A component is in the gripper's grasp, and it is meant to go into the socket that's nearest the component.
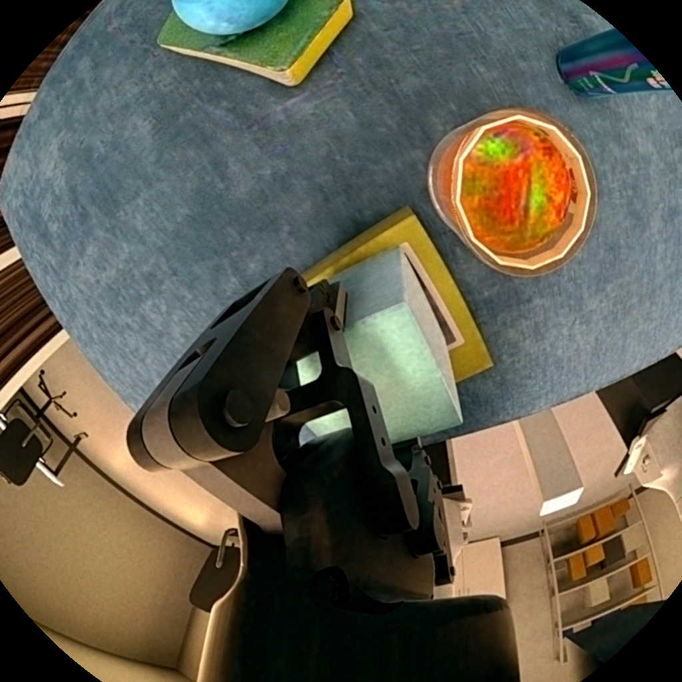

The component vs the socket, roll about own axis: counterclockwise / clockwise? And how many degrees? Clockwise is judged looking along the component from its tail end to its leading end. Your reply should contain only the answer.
5 deg clockwise
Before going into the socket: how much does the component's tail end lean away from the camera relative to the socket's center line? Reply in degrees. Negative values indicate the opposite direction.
0
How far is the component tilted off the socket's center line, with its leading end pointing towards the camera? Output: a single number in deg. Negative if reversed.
0
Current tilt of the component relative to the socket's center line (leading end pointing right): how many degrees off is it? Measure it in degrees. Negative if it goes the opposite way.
1
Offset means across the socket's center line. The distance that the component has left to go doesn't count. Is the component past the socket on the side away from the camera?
No
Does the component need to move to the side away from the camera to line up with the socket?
Yes
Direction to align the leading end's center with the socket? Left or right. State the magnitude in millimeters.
7 mm right
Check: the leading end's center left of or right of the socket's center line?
left
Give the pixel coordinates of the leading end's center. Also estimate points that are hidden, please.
(371,317)
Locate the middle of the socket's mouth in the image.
(383,326)
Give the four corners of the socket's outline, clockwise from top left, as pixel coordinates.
(303,311), (403,249), (457,340), (366,383)
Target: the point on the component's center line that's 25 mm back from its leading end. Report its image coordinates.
(370,339)
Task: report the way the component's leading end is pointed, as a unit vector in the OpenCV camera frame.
[0.13, -0.58, 0.81]
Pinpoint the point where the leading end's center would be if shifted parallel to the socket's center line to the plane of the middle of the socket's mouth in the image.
(372,315)
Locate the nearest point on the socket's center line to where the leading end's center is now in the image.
(383,327)
